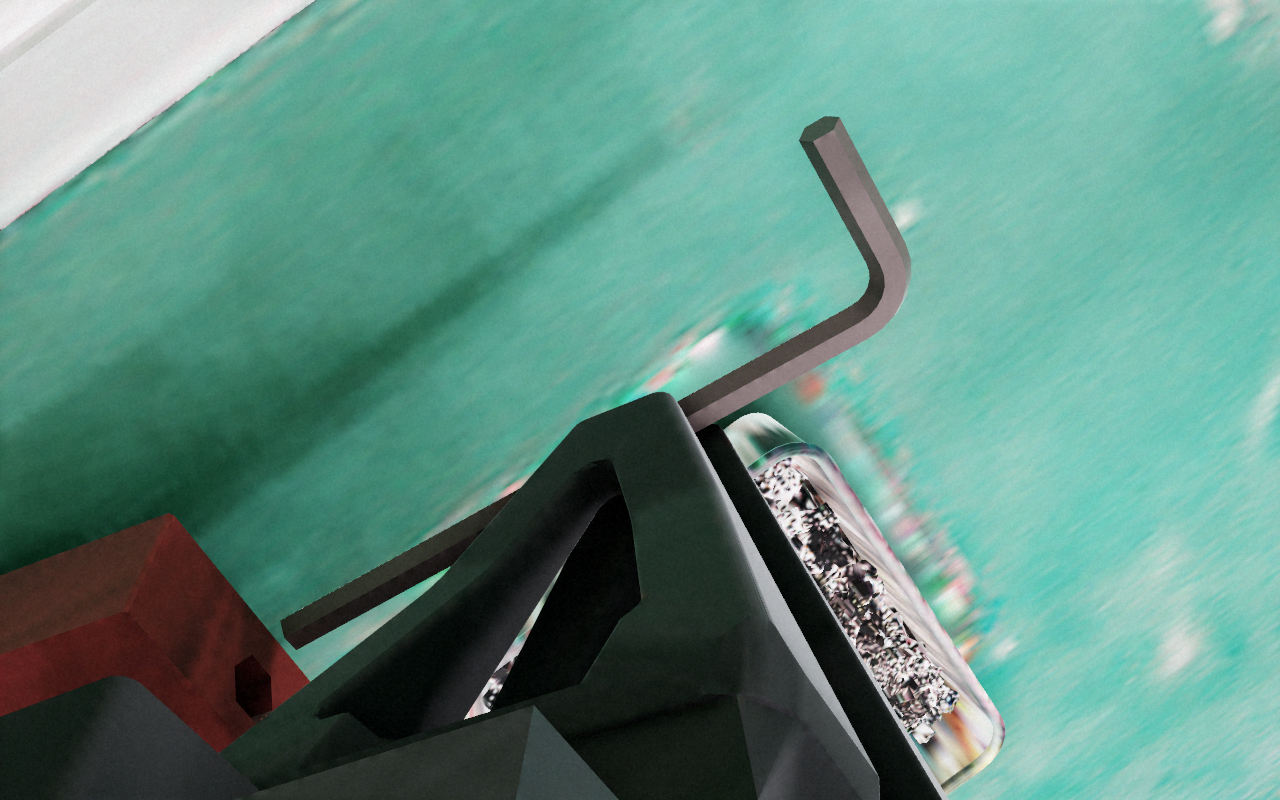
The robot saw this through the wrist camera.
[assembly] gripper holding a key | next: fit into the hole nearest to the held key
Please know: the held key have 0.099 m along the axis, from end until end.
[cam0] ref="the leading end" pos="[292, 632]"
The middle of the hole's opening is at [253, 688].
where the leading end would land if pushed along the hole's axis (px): [249, 647]
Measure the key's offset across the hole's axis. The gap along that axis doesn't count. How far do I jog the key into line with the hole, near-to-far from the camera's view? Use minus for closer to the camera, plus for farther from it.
-2.0 mm
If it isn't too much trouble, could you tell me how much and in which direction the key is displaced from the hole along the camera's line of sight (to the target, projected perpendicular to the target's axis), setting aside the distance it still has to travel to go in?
2.0 mm away from the camera
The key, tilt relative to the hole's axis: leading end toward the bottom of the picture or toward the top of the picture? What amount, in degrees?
9.5 degrees down
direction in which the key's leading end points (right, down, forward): [-0.86, 0.48, 0.18]
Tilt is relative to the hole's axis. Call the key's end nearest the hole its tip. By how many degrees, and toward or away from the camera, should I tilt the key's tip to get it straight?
2.7 degrees, away from the camera.
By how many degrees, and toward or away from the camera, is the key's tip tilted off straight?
2.7 degrees, toward the camera.
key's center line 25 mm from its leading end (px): [441, 550]
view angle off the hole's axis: 57.2 degrees
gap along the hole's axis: 7.0 mm
